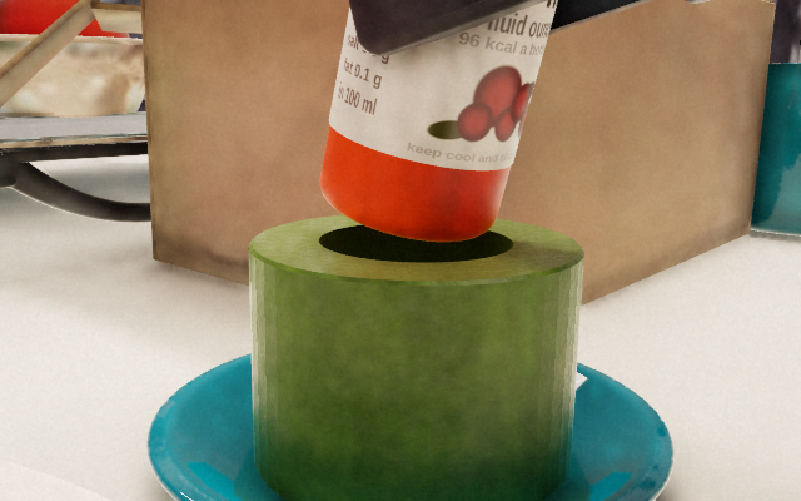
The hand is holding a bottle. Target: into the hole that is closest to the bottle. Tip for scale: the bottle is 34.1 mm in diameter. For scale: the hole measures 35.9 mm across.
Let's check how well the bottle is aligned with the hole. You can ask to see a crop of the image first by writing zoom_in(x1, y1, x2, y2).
zoom_in(190, 0, 570, 380)
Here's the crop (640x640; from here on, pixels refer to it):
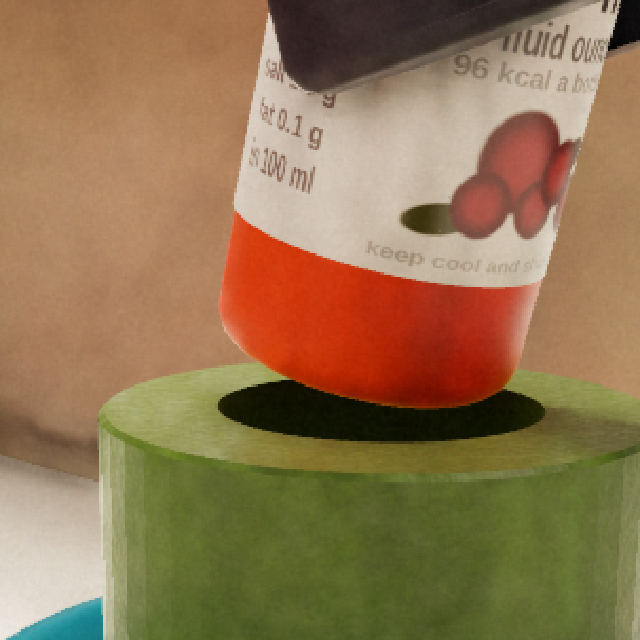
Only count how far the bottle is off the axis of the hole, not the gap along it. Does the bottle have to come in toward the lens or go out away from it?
in
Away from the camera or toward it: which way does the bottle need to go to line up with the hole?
toward
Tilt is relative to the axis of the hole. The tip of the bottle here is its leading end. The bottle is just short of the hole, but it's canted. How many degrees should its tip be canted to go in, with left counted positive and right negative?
-11.6°
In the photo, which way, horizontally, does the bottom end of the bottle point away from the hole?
Left
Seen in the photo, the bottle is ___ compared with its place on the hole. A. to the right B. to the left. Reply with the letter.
B
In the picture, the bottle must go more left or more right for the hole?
More right
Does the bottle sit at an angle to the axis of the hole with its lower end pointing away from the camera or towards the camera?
Away
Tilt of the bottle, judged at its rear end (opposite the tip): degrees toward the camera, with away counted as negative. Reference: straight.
9.0°
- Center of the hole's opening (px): (381, 405)
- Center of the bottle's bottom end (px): (361, 358)
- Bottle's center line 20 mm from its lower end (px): (402, 183)
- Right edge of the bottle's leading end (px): (500, 387)
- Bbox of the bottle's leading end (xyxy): [221, 308, 500, 417]
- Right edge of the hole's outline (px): (544, 408)
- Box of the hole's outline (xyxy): [217, 375, 545, 442]
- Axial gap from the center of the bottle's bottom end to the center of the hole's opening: 4.7 mm
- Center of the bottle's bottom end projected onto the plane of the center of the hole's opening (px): (360, 399)
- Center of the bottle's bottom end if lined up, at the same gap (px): (381, 363)
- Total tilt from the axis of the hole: 14.6°
